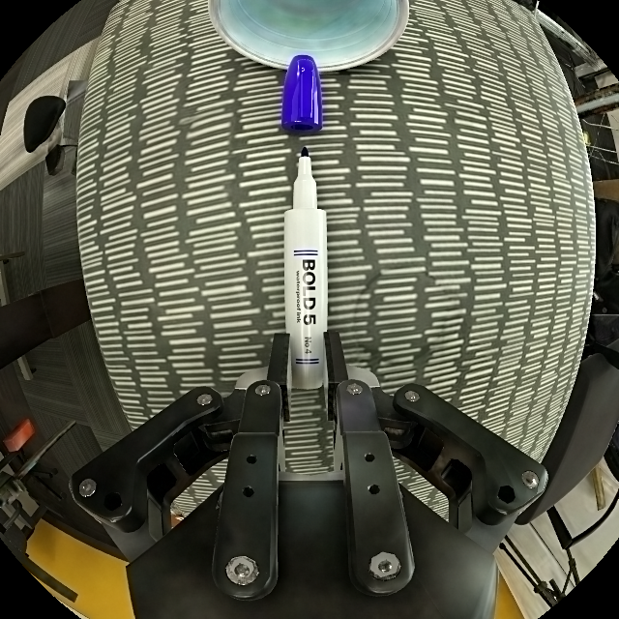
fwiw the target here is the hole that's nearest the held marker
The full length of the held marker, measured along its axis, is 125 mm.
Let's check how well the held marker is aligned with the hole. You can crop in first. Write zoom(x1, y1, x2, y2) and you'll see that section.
zoom(240, 90, 340, 190)
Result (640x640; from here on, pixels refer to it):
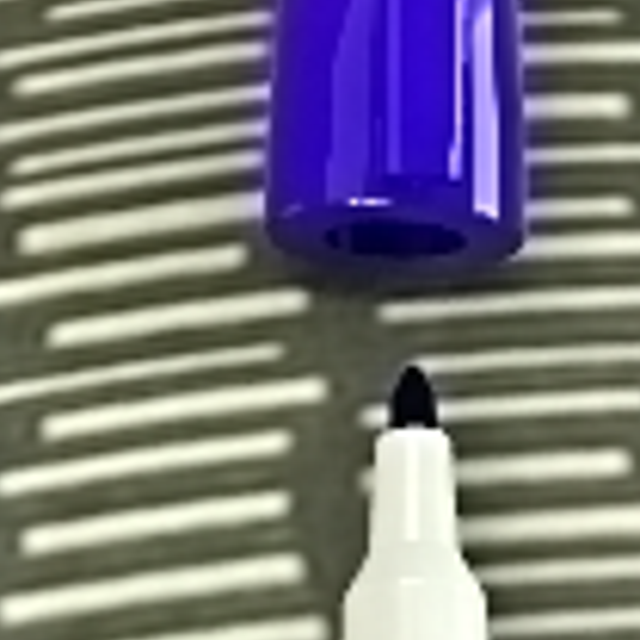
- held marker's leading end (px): (412, 363)
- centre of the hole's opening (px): (395, 237)
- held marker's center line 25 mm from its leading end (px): (415, 628)
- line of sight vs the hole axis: 67°
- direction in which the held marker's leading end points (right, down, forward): [-0.01, -1.00, -0.06]
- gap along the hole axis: 13.2 mm
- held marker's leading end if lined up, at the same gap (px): (394, 374)
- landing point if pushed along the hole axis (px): (413, 224)
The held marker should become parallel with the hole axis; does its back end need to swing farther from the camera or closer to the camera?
farther
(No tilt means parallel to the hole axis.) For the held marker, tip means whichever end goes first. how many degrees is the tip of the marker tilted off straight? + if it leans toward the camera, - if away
-13°
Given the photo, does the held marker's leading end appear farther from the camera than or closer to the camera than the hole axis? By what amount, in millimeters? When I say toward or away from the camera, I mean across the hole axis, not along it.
closer, 3.1 mm
